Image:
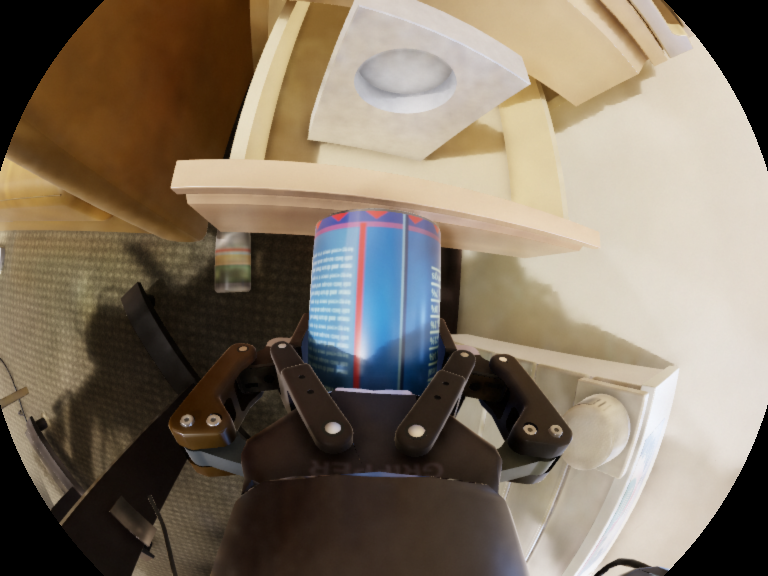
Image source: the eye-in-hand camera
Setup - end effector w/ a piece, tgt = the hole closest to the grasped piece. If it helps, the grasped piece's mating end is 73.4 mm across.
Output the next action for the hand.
Tilt the piece's rear end 5° to the far side, pivoting on its leading end. Move the piece 16.0 mm right and 1.6 mm to the near side. Then guide it straight in.
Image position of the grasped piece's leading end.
(378, 230)
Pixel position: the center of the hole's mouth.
(405, 84)
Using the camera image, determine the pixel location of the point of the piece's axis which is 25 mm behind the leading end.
(376, 272)
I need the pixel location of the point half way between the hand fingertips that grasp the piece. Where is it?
(373, 324)
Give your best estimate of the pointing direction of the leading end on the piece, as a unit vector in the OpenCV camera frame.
[0.04, -0.99, 0.10]
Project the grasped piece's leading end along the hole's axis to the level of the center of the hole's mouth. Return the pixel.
(383, 85)
